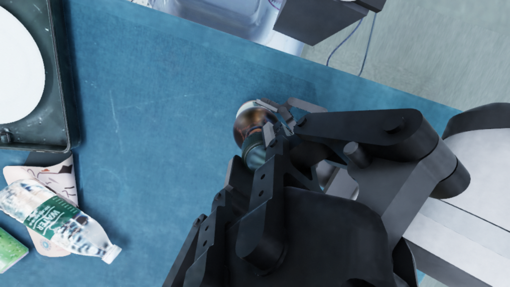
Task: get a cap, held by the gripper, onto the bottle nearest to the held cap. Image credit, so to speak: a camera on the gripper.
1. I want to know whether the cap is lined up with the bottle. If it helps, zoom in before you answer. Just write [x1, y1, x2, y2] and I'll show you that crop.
[210, 70, 320, 180]
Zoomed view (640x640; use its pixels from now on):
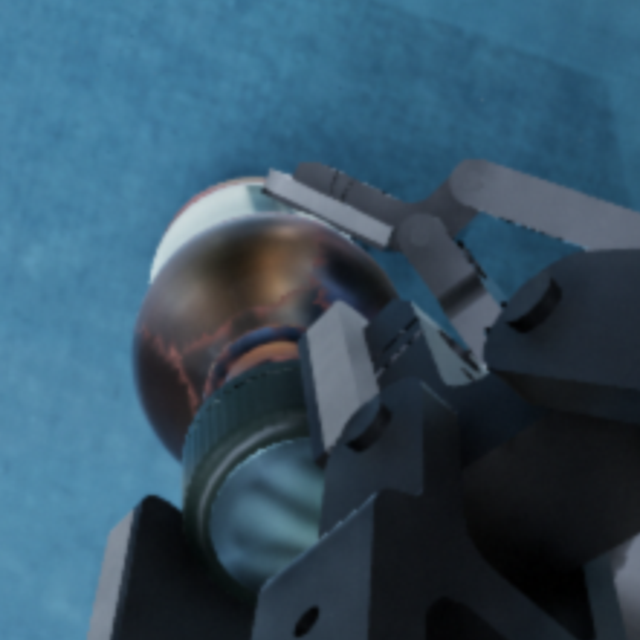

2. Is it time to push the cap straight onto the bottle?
Not yet. Tilt the cap's tail end 2.8 deg left and 13.8 deg toward the top of the picture, pivoting on its leading end. Shift the cap 4.1 mm right and 16.1 mm toward the bottom of the picture. Then guide it straight on.

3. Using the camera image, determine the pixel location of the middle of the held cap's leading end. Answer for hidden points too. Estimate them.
[292, 456]

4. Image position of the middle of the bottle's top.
[285, 420]

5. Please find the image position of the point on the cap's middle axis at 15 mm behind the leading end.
[306, 519]

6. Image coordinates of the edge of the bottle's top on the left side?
[220, 420]

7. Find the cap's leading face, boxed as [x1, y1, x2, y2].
[182, 357, 400, 547]

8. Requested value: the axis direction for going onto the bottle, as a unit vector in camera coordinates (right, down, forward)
[-0.04, -0.26, 0.96]

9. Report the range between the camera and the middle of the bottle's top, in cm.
24.8 cm

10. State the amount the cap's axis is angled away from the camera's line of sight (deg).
30.9 deg

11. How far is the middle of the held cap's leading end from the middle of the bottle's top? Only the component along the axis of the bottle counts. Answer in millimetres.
79.9 mm

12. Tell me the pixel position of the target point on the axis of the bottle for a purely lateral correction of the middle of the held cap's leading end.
[321, 571]

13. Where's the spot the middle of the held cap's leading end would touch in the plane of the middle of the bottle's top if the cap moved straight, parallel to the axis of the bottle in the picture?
[264, 338]
